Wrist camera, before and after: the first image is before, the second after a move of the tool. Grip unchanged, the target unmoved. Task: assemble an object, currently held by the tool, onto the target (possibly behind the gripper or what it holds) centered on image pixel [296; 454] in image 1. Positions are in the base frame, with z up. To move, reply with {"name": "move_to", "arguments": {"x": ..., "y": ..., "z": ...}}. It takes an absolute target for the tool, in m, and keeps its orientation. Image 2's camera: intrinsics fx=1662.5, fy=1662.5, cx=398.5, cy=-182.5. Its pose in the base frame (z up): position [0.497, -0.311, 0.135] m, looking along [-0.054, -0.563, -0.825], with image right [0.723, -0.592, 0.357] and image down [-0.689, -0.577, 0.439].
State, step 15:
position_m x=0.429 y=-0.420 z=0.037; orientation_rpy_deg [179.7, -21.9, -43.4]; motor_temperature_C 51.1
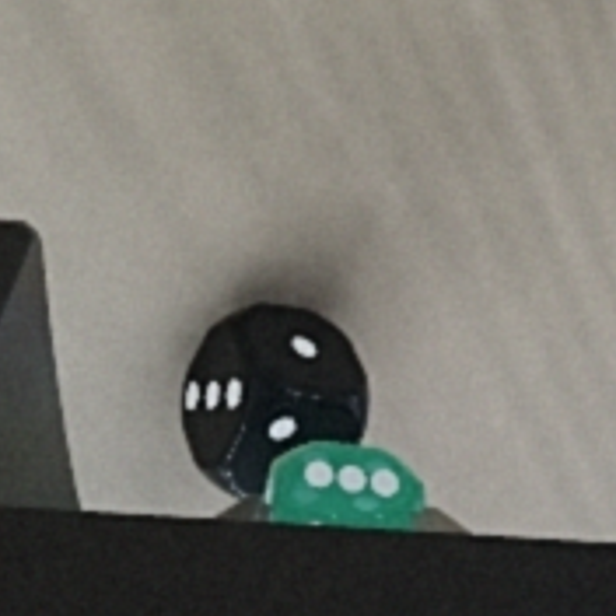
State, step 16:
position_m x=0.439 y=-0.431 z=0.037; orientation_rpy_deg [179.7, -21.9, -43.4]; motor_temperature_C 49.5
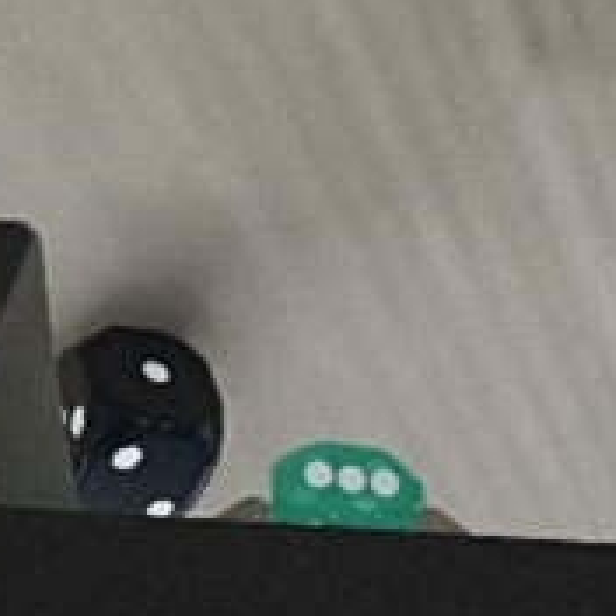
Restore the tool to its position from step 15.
{"name": "move_to", "arguments": {"x": 0.429, "y": -0.420, "z": 0.037}}
